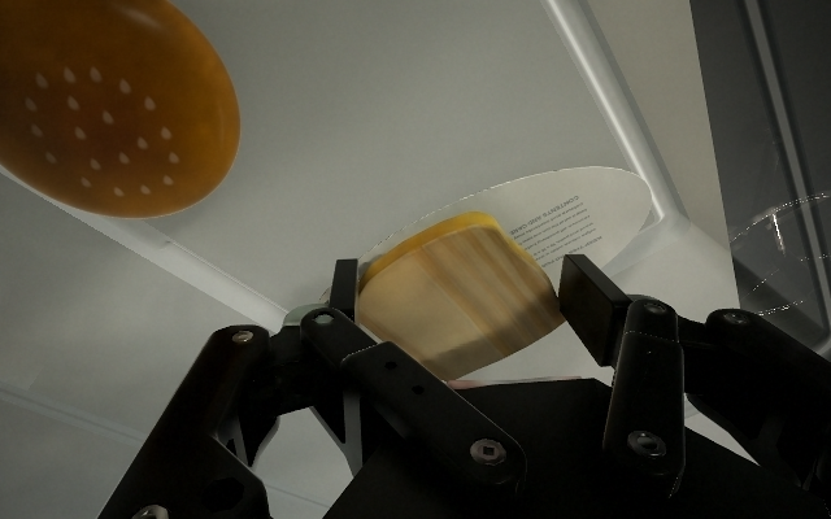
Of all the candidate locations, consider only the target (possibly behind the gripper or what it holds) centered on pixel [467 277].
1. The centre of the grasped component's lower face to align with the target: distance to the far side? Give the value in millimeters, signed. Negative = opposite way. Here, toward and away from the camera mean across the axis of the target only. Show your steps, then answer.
Leading end at (457, 297), target at (467, 277)
Gap along the axis ≈ 15.0 mm
Pushed straight on, it lands at (451, 269)
Its miss has a component of 11.5 px to the near side
Scale that way ≈ 1.84 px/mm
Offset = 11.5 / 1.84 = 6.2 mm
Answer: 6.2
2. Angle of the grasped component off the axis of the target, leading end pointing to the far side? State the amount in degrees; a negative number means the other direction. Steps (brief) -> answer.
Leading end at (457, 297)
10 mm back along its center line: (461, 317)
If it were straight, that would be at (461, 317)
The difference has a component of 0.0 px to the near side
At about 1.9 px/mm, that's 0.0 / 1.9 = 0.0 mm
Its back end leans asin(0.0 / 10) = 0° that way
Answer: 0
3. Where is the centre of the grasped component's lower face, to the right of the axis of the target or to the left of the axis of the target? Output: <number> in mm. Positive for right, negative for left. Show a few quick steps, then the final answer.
Leading end at (457, 297), target at (467, 277)
Gap along the axis ≈ 15.0 mm
Pushed straight on, it lands at (451, 269)
Its miss has a component of 13.5 px left
Scale that way ≈ 2.57 px/mm
Offset = 13.5 / 2.57 = 5.3 mm
Answer: -5.3
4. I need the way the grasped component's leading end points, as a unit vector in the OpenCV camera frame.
[-0.08, -0.65, 0.75]
